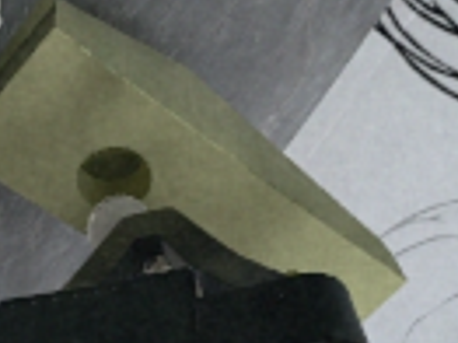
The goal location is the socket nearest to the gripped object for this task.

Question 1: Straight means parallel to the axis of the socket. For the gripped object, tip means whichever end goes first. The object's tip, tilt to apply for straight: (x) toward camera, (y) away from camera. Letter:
x

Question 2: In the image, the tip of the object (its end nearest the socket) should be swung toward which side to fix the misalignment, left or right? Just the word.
right

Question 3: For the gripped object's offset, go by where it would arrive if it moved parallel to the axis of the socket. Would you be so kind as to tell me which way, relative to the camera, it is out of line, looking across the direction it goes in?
Away from the camera
